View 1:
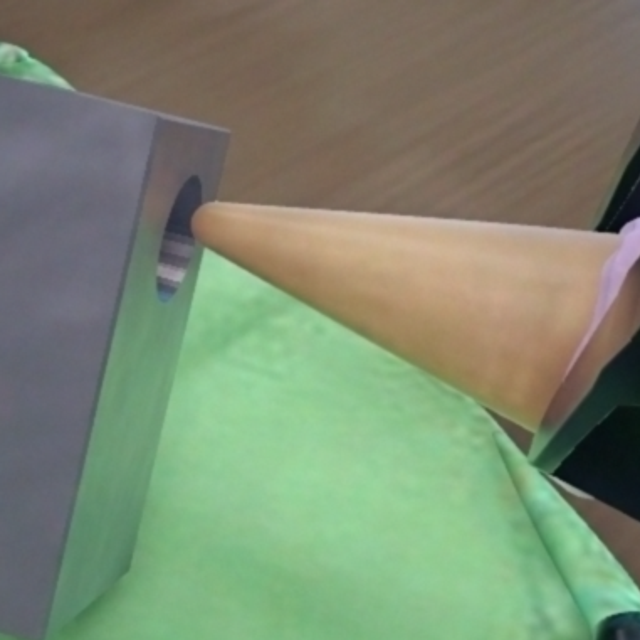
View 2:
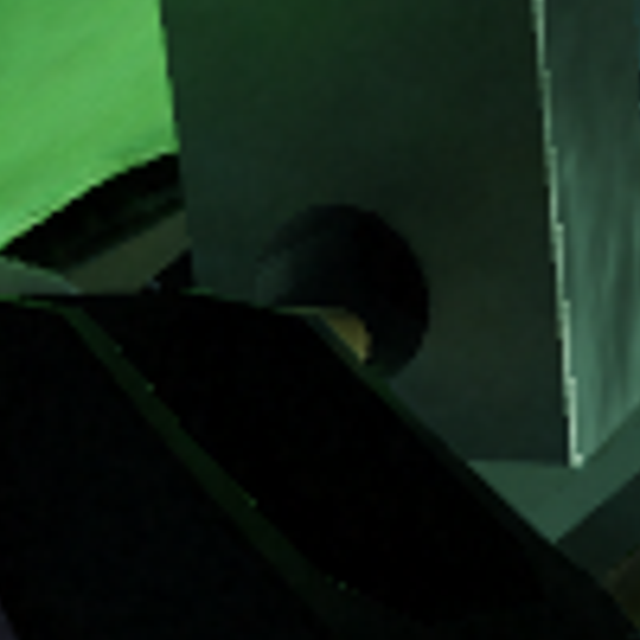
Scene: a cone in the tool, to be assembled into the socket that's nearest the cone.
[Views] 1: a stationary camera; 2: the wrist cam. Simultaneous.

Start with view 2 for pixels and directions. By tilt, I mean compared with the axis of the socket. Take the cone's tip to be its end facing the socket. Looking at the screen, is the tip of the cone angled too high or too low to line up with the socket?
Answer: Too low

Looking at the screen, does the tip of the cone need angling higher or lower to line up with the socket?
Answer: Higher

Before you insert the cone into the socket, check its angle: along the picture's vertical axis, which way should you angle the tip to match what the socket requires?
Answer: Up

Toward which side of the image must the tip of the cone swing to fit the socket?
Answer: Left

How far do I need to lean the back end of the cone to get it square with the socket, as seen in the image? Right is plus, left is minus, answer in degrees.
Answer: 2°

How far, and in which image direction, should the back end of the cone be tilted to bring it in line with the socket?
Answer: 2° to the right

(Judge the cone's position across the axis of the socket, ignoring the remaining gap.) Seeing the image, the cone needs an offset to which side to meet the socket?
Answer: The left

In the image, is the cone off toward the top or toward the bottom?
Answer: Bottom

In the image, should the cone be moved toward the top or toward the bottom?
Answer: Top
